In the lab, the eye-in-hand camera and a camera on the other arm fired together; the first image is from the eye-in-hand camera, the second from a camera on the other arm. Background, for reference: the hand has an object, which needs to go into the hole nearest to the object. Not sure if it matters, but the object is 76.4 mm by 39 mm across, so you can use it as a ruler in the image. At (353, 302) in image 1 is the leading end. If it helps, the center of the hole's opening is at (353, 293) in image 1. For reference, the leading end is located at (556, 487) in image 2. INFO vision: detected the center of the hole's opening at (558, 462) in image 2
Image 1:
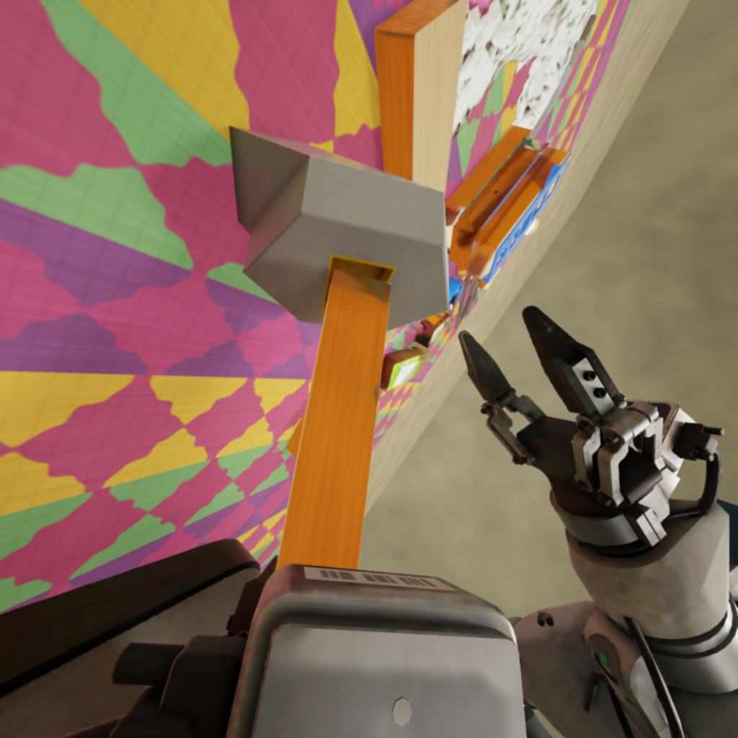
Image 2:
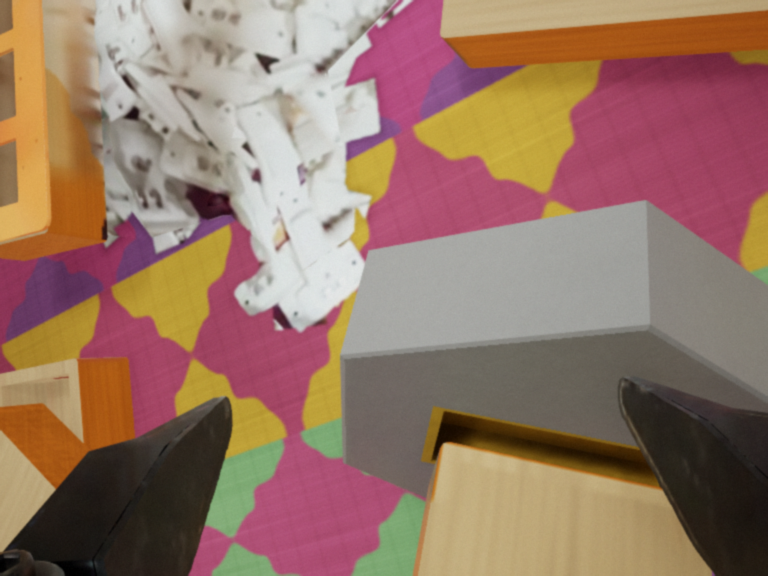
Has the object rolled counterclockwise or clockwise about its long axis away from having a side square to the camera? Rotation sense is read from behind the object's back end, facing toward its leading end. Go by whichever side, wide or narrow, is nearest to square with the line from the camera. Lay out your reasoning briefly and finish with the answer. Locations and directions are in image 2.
Across its leading end, its midline runs from (436, 460) to (680, 514)
Square to the camera, that would run from (436, 468) to (688, 506)
So it's rolled about 12° clockwise
So: clockwise

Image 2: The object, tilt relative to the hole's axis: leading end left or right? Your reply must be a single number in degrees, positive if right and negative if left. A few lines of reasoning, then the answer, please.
Leading end at (556, 487)
20 mm back along its center line: (551, 553)
If it were straight, that would be at (553, 552)
The difference has a component of 1.8 px left
At about 3.54 px/mm, that's 1.8 / 3.54 = 0.5 mm
Its back end leans asin(0.5 / 20) = 1° that way, so its leading end points right
So: 1

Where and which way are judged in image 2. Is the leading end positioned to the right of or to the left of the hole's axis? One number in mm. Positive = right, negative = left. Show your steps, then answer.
Leading end at (556, 487), hole at (558, 462)
Gap along the axis ≈ 8.3 mm
Pushed straight in, it lands at (558, 461)
Its miss has a component of 0.2 px left
Scale that way ≈ 3.28 px/mm
Offset = 0.2 / 3.28 = 0.1 mm
So: -0.1

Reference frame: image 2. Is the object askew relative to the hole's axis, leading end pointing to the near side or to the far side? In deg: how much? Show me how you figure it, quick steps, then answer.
Leading end at (556, 487)
20 mm back along its center line: (551, 553)
If it were straight, that would be at (553, 552)
The difference has a component of 1.2 px to the far side
At about 1.02 px/mm, that's 1.2 / 1.02 = 1.2 mm
Its back end leans asin(1.2 / 20) = 3° that way, so its leading end points to the near side
So: near side, 3 deg

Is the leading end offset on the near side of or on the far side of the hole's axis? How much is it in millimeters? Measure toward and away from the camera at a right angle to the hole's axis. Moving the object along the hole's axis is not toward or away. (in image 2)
near side, 0.7 mm

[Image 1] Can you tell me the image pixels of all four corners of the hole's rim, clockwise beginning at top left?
(332, 257), (393, 269), (367, 318), (322, 310)

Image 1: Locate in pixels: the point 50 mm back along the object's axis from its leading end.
(343, 363)

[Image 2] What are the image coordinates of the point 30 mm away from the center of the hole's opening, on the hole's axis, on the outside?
(553, 559)

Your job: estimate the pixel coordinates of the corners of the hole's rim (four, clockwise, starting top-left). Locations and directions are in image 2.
(443, 410), (711, 464), (659, 508), (430, 461)

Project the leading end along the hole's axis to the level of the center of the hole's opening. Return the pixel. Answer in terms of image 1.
(354, 293)
